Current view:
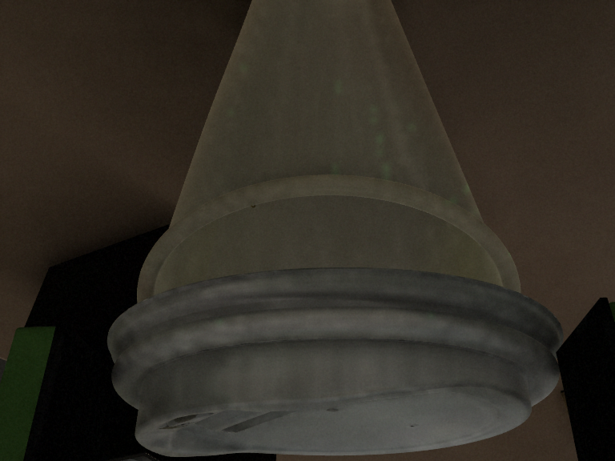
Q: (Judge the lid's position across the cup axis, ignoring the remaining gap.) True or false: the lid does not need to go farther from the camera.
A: False
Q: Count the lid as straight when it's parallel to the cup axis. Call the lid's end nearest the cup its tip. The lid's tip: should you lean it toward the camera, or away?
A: away
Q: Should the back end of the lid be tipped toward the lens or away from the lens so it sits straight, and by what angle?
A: Toward the lens, 15°
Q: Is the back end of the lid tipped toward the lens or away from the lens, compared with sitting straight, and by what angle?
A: Away from the lens, 15°
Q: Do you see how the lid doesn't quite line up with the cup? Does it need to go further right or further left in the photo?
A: It needs to go further left.
